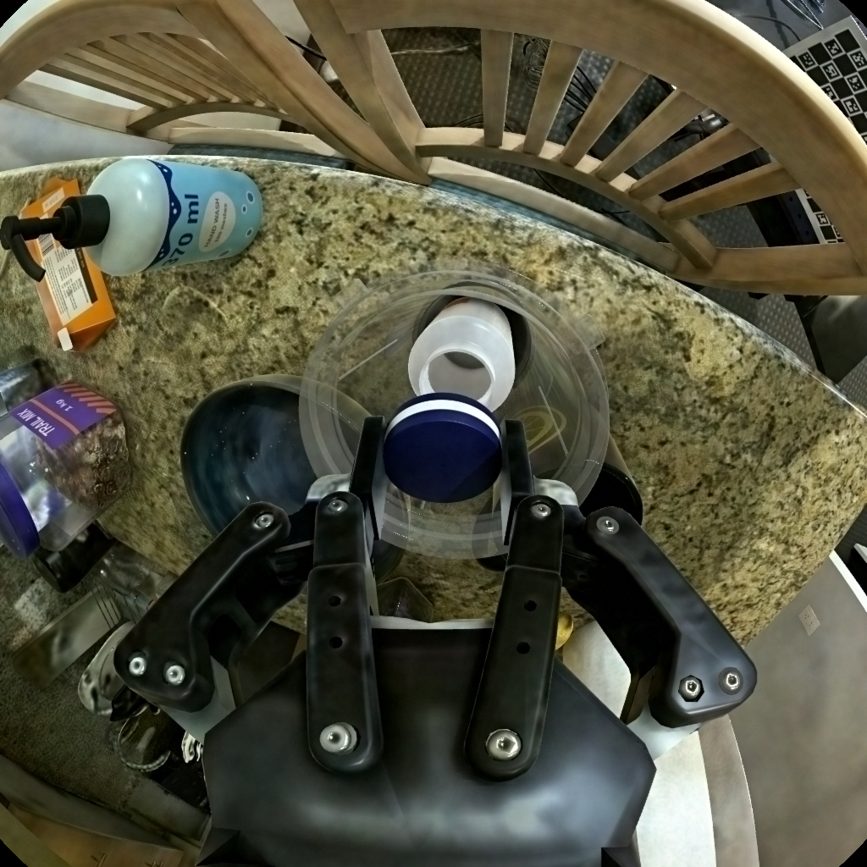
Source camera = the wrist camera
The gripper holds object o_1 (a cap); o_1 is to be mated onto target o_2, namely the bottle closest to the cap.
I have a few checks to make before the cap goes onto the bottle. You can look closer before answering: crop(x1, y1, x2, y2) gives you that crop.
crop(360, 310, 590, 540)
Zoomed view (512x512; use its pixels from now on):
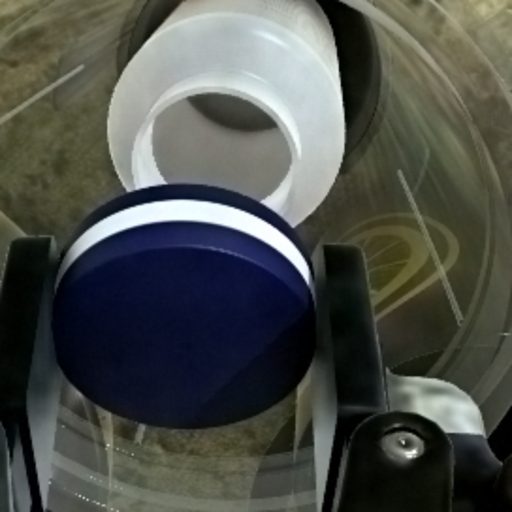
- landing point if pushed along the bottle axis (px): [209, 204]
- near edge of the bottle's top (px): [238, 89]
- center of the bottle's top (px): [214, 168]
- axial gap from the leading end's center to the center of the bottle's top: 34.4 mm
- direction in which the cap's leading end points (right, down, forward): [0.05, -0.67, 0.74]
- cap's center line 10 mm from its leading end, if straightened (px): [176, 316]
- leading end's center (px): [185, 285]
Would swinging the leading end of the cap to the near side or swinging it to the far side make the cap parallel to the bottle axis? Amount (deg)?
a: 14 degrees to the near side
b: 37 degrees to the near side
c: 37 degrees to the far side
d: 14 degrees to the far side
d
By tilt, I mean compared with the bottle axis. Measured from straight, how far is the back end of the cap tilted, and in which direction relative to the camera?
14°, away from the camera
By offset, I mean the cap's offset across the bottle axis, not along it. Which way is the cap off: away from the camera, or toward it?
away
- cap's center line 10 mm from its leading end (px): [183, 331]
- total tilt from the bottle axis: 17 degrees
